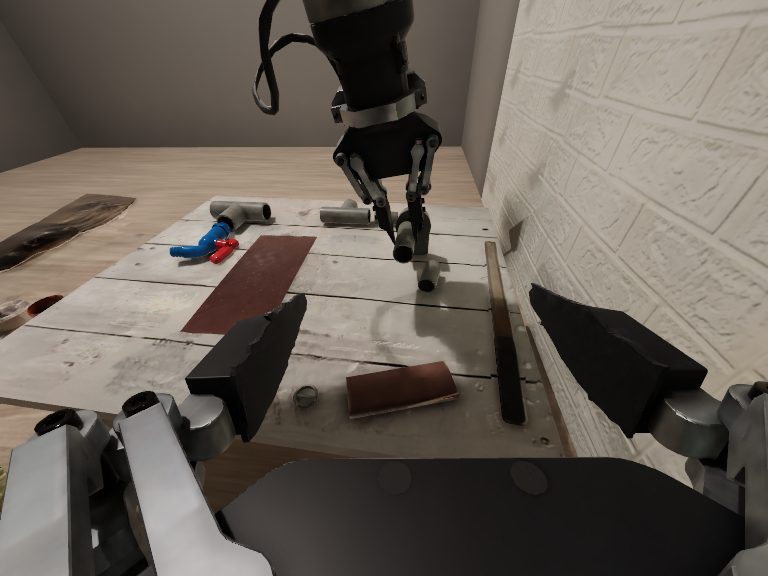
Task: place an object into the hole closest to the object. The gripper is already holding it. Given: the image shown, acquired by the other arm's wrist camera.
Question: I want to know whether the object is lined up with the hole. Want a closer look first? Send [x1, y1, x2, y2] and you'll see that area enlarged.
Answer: [350, 170, 450, 270]
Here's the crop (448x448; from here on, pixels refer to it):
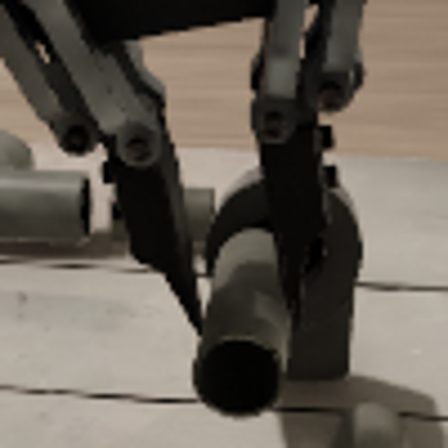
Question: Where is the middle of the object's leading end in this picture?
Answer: (254, 267)
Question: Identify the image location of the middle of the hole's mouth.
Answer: (282, 255)
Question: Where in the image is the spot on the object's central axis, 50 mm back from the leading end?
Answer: (245, 333)
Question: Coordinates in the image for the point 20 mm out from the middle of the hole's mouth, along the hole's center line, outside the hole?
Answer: (280, 270)
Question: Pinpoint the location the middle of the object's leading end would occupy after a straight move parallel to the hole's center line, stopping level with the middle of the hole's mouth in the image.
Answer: (255, 264)
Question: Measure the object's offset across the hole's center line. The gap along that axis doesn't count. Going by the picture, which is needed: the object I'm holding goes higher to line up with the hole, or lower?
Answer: higher
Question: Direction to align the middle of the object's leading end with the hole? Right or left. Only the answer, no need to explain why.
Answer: right
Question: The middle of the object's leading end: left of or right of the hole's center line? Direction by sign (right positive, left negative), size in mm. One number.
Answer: -7.5
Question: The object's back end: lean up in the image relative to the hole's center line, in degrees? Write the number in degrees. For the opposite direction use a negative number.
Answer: -7
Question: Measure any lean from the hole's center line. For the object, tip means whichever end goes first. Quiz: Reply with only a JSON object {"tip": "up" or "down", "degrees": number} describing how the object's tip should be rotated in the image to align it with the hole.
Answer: {"tip": "down", "degrees": 7}
